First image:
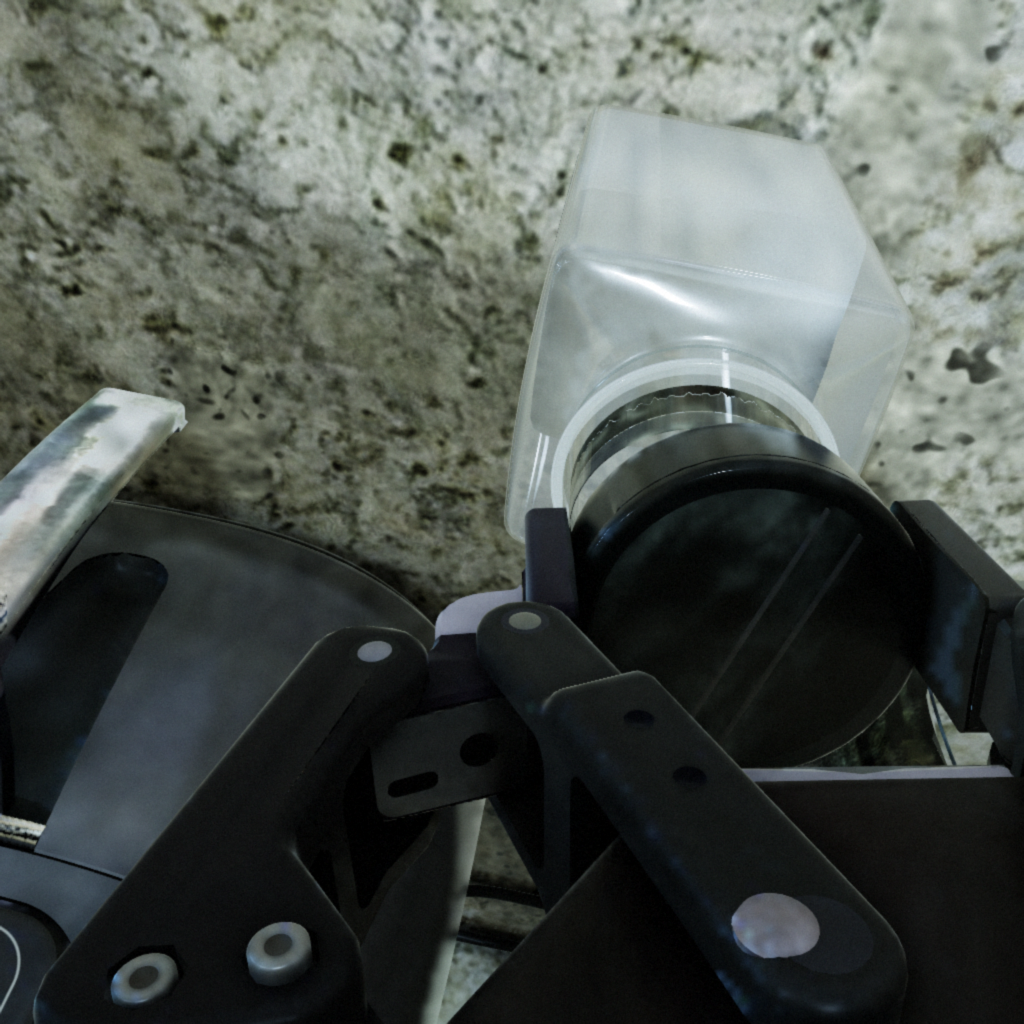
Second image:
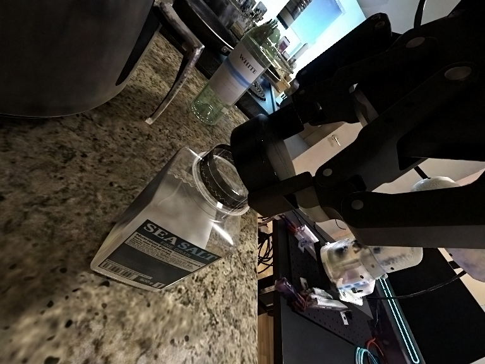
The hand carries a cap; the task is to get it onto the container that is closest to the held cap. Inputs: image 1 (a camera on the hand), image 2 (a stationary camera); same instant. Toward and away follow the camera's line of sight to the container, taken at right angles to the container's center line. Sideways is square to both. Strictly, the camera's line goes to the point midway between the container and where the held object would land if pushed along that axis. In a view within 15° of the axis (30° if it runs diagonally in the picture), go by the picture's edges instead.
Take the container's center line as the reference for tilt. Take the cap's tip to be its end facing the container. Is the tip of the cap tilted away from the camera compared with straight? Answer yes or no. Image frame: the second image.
no
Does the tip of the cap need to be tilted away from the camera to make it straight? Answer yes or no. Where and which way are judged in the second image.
yes
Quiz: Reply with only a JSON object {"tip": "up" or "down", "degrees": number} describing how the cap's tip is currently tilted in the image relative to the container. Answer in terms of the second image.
{"tip": "up", "degrees": 14}
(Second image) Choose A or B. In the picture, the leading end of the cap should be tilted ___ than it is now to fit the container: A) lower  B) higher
A
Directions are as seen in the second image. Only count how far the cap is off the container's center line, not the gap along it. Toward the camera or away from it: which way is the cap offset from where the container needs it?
Toward
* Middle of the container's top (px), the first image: x=695, y=538
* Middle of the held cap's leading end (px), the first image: x=723, y=576
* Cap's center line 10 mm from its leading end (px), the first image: x=734, y=603
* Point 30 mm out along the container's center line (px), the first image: x=700, y=650
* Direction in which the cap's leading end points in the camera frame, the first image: [0.02, -0.38, 0.92]
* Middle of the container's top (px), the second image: x=239, y=170
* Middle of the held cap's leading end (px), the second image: x=254, y=165
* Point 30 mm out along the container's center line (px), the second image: x=270, y=144
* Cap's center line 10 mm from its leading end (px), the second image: x=267, y=159
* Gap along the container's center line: 0.0127 m
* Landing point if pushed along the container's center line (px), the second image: x=241, y=175
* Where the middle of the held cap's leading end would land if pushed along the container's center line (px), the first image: x=720, y=532
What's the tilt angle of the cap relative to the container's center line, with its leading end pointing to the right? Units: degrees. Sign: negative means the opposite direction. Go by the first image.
-8
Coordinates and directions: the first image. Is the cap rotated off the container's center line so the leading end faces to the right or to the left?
Left
